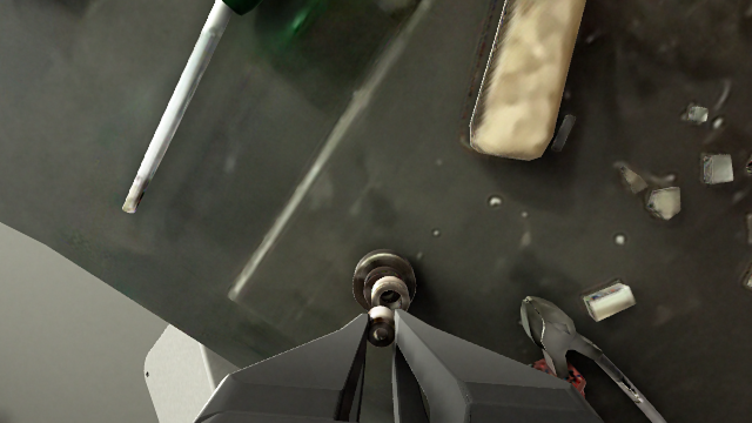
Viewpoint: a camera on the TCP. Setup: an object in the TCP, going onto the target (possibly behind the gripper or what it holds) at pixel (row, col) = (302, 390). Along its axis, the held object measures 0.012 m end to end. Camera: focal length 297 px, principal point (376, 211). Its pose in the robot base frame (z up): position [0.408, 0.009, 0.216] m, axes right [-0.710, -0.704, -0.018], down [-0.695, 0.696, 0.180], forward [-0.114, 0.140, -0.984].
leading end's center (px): (380, 317)
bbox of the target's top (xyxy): [371, 284, 409, 319]
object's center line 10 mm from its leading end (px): (380, 332)
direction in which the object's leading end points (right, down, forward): [0.02, -0.21, 0.98]
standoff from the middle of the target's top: 4 mm
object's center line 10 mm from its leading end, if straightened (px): (380, 332)
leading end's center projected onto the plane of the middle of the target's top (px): (380, 312)
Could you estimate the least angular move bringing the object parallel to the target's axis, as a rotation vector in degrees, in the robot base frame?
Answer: [1, 1, 0]
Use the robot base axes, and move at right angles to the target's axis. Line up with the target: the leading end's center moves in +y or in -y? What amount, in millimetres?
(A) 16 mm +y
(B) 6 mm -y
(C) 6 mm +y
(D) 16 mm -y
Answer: B
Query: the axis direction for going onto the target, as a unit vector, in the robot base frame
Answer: [0.00, 0.00, -1.00]
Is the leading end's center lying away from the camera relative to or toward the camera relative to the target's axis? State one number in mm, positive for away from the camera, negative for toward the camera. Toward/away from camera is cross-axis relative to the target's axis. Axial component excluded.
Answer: 5
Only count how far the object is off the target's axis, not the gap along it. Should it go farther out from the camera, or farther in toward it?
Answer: Farther in toward the camera, 5 mm.
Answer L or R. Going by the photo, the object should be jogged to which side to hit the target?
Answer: R
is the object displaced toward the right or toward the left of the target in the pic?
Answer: toward the left
